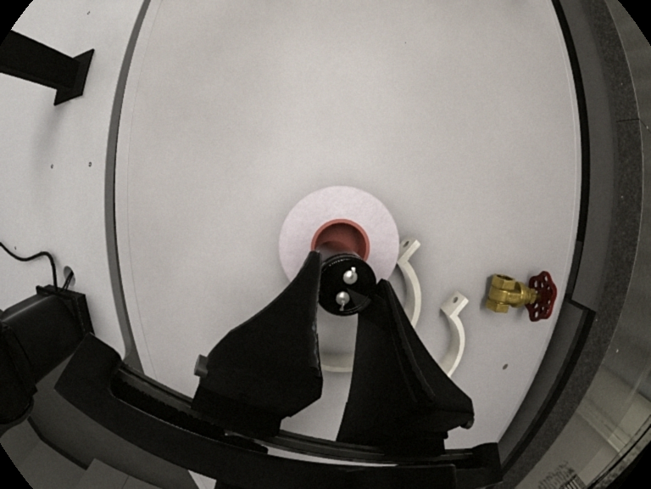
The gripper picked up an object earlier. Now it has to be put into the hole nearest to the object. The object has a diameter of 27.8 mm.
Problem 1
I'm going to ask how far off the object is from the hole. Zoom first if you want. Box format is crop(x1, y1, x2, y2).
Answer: crop(240, 170, 390, 320)
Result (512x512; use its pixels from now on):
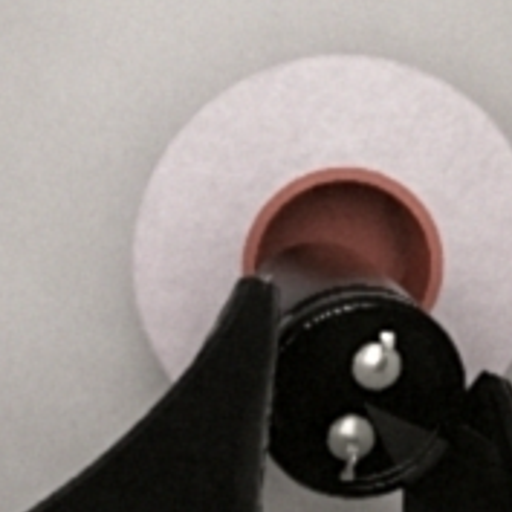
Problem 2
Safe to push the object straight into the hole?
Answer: Not yet. Swing the object's rear end 4° left, pivoting on its leading end. Shift the object 5.5 mm right and 7.7 mm up in the image. Then push it straight in.
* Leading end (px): (315, 319)
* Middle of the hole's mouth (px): (343, 268)
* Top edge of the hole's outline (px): (344, 179)
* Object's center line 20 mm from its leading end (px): (334, 351)
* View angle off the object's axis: 16°
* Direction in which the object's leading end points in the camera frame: [-0.12, -0.17, 0.98]
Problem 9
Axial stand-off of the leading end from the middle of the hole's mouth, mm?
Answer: Hard to tell from nearly end-on: about 0 to 13 mm. A side view would help.
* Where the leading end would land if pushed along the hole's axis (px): (313, 310)
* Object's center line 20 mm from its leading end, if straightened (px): (325, 354)
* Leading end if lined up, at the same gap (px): (347, 275)
